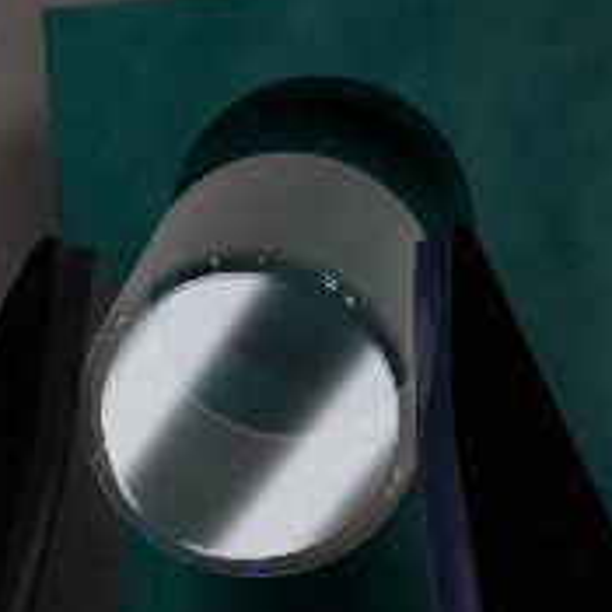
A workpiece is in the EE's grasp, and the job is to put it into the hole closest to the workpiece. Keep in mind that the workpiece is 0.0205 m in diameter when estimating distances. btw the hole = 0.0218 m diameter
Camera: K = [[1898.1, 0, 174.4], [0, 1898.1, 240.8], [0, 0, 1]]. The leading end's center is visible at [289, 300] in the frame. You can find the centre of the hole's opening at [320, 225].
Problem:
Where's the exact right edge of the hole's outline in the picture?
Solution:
[474, 224]
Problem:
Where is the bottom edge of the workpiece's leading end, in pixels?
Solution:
[294, 443]
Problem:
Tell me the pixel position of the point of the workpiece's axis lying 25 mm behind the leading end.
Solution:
[247, 419]
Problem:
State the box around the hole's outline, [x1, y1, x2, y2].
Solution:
[169, 75, 473, 378]
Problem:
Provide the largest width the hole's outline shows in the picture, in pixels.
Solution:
305 px
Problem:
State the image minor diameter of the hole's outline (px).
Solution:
301 px
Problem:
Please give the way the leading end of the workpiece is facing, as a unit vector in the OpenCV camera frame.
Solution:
[0.15, -0.23, 0.96]
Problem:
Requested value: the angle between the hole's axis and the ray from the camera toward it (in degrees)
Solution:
5 degrees
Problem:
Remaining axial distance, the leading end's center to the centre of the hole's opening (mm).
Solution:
Hard to tell from nearly end-on: about 0 to 10 mm. A look from the side would help.
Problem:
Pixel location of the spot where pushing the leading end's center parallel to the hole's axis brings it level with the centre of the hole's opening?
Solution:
[289, 304]
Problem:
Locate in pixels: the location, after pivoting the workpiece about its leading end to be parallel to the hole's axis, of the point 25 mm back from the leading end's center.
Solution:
[288, 277]
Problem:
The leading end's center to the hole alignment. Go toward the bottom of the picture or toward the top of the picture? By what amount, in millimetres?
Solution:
Up, 5.7 mm
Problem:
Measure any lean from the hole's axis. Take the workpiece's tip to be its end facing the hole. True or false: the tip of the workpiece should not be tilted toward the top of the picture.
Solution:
True
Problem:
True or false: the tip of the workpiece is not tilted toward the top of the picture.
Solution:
False
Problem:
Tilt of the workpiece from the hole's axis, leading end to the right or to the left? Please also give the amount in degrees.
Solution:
Right, 5 degrees
